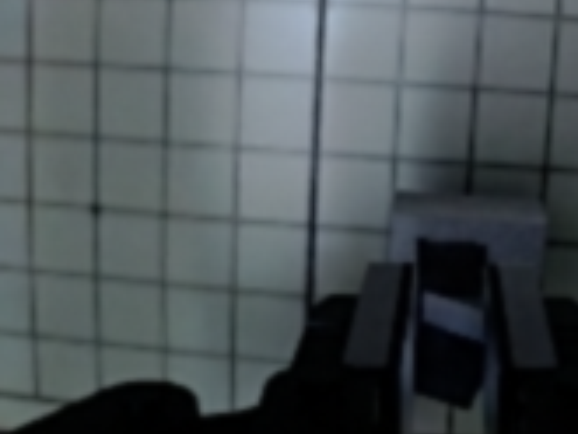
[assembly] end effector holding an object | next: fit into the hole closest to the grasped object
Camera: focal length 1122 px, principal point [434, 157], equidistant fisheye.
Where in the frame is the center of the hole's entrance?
[450, 275]

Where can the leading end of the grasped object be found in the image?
[446, 334]

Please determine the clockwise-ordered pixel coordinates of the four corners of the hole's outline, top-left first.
[417, 238], [488, 243], [483, 310], [412, 305]

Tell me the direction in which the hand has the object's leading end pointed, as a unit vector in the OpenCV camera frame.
[0.01, -0.28, 0.96]

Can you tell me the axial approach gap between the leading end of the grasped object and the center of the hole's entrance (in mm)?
29

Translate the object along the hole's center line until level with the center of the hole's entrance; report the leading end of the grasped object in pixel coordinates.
[449, 276]

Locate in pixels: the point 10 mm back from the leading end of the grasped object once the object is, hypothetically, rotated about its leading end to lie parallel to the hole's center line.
[445, 359]

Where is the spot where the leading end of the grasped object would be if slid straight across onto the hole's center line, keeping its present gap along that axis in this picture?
[447, 333]

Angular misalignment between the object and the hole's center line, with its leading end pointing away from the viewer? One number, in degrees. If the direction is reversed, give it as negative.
-5

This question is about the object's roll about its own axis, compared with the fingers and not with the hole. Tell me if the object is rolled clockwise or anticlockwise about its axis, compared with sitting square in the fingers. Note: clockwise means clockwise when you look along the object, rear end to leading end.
Clockwise

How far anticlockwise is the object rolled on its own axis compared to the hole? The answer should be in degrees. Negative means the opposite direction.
-17

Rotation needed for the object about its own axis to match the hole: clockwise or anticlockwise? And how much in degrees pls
17 degrees anticlockwise
